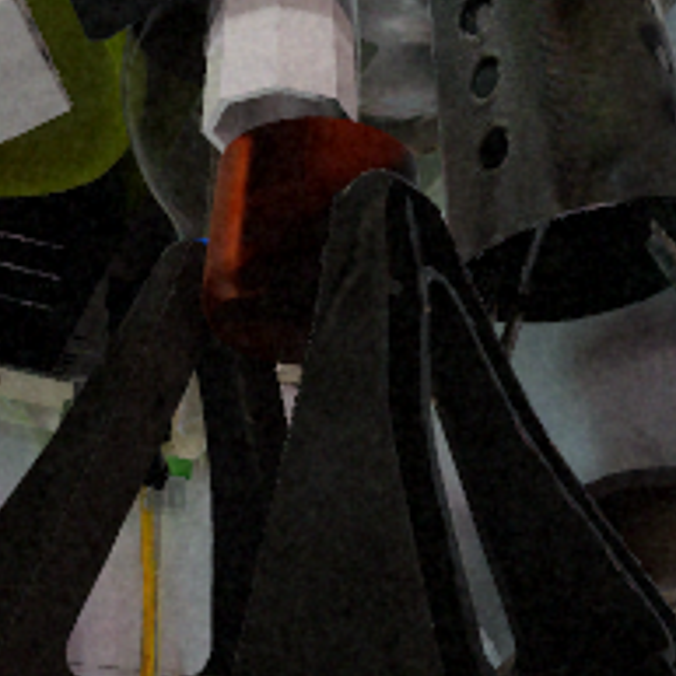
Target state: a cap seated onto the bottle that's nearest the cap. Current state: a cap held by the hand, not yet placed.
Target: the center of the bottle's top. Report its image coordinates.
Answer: (280, 131)

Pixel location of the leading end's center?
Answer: (318, 177)

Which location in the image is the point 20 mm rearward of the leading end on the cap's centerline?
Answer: (314, 306)

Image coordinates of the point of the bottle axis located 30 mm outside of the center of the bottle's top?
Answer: (279, 324)

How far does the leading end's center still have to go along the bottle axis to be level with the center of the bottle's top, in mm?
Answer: 8.4 mm

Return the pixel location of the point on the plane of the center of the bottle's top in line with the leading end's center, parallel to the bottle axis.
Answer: (316, 128)

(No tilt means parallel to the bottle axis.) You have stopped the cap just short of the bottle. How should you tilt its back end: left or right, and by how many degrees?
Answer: Right, 3°

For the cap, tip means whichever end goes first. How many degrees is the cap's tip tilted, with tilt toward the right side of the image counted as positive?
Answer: 3°

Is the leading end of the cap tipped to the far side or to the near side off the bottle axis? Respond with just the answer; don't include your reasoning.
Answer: far side

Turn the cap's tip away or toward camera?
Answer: toward

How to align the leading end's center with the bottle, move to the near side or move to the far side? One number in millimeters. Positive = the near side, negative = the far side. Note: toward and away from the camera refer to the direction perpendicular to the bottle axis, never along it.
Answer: -0.9

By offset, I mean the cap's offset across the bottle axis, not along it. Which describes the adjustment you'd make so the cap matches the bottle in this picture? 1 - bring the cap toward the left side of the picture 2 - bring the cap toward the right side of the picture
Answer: 1
